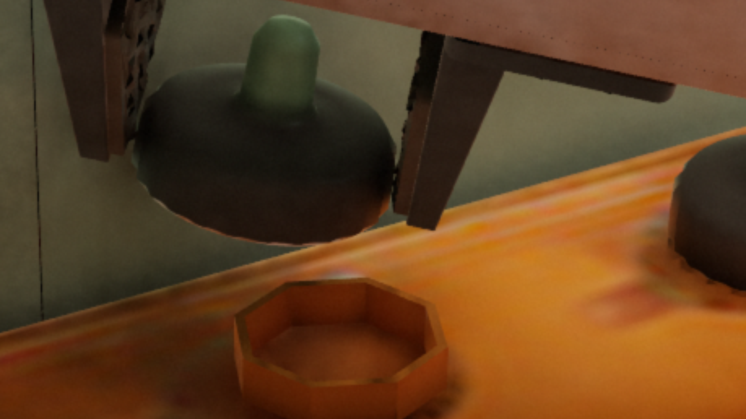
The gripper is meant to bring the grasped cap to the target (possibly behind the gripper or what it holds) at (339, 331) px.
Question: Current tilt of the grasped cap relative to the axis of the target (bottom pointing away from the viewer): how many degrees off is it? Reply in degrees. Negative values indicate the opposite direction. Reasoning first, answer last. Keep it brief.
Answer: Bottom at [259, 184]
20 mm back along its center line: [284, 54]
If it were straight, that would be at [260, 53]
The difference has a component of 1.2 px away from the viewer
At about 3.34 px/mm, that's 1.2 / 3.34 = 0.4 mm
Its back end leans asin(0.4 / 20) = 1° that way, so its bottom points toward the viewer
=> -1

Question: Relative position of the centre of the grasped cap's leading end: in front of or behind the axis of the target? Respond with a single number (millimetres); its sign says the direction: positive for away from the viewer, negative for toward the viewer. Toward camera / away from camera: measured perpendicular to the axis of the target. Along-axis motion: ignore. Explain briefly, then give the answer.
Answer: Bottom at [259, 184], target at [339, 331]
Gap along the axis ≈ 19.0 mm
Pushed straight on, it lands at [259, 302]
Its miss has a component of 27.4 px away from the viewer
Scale that way ≈ 3.69 px/mm
Offset = 27.4 / 3.69 = 7.4 mm
=> +7.4

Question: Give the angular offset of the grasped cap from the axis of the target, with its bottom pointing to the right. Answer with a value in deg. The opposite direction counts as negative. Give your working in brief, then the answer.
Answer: Bottom at [259, 184]
20 mm back along its center line: [284, 54]
If it were straight, that would be at [260, 53]
The difference has a component of 24.1 px to the right
At about 7.44 px/mm, that's 24.1 / 7.44 = 3.2 mm
Its back end leans asin(3.2 / 20) = 9° that way, so its bottom points to the left
=> -9

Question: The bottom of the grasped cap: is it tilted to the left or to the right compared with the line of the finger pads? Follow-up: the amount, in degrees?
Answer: 0°

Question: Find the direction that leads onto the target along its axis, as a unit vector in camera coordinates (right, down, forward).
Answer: [-0.03, 0.86, 0.51]

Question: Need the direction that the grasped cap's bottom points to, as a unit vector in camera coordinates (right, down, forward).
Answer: [-0.19, 0.86, 0.48]

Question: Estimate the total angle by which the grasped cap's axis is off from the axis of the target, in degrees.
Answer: 9°
